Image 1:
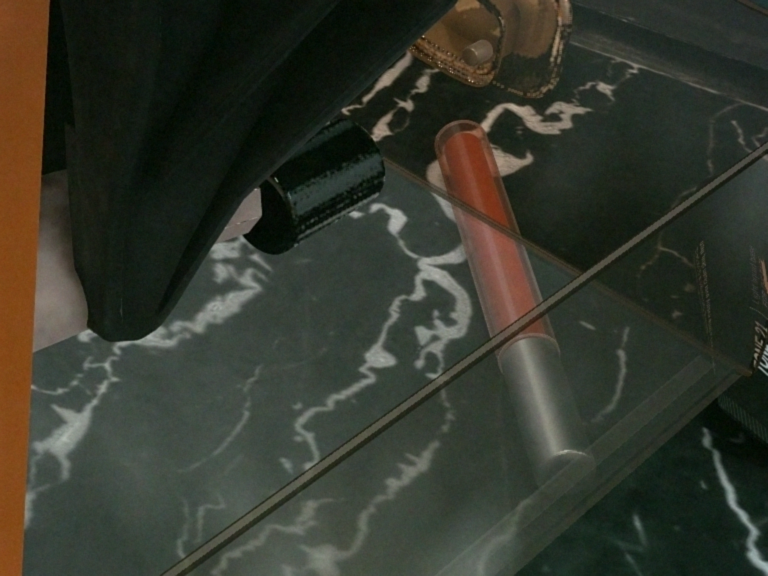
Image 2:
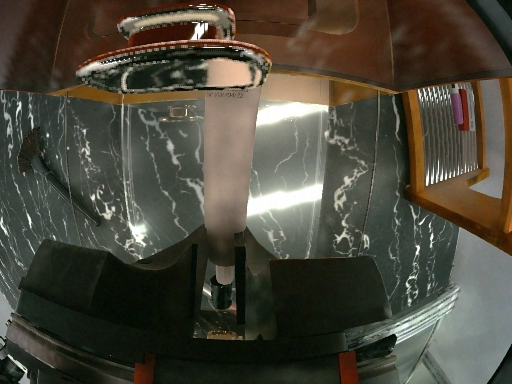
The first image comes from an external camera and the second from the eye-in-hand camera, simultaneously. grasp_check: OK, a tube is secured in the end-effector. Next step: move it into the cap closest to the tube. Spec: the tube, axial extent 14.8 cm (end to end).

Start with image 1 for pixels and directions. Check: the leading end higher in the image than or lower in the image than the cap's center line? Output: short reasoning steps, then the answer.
Leading end at x=235, y=197, cap at x=259, y=210
Gap along the axis ≈ 3.7 mm
Pushed straight in, it lands at x=249, y=189
Its miss has a component of 23.2 px toward the top of the picture
Scale that way ≈ 5.68 px/mm
Offset = 23.2 / 5.68 = 4.1 mm
Answer: Higher

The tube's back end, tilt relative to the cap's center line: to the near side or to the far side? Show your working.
If it were straight, the tube would be seen about 52° from end-on
It's seen about 45° from end-on
Its back end leans 52 - 45 = 7° to the near side, so its leading end points to the far side
Answer: Near side

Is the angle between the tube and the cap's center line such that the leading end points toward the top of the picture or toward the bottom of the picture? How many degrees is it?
Down, 7 degrees

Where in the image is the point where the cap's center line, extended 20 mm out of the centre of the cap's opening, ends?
x=178, y=254

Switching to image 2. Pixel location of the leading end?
x=224, y=278

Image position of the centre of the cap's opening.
x=221, y=280

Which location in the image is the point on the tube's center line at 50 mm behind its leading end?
x=225, y=222

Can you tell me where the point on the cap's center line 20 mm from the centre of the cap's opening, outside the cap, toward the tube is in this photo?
x=221, y=258

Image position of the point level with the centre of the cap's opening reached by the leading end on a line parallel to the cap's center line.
x=224, y=282

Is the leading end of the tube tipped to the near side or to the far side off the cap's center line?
Far side

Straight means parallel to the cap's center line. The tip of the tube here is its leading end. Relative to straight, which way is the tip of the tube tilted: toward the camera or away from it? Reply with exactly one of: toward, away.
away
